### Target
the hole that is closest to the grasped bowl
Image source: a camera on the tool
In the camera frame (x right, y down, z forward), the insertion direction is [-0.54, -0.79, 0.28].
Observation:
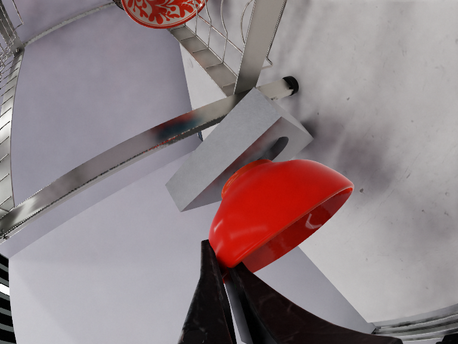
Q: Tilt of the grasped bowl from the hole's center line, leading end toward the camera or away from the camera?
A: away
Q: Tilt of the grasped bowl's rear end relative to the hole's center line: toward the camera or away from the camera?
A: toward
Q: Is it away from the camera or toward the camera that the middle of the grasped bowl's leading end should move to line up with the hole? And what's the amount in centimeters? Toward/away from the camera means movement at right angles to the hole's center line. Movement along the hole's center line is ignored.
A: Hard to tell from this view: probably between 0.50 cm away and 2.00 cm away. A closer look or another angle would help.
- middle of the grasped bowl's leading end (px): (248, 181)
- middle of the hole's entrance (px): (260, 160)
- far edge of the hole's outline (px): (263, 167)
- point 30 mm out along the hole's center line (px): (281, 188)
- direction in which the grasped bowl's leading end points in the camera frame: [-0.48, -0.70, 0.53]
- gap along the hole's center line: 1.18 cm
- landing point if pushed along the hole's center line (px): (240, 169)
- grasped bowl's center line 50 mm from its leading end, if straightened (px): (284, 233)
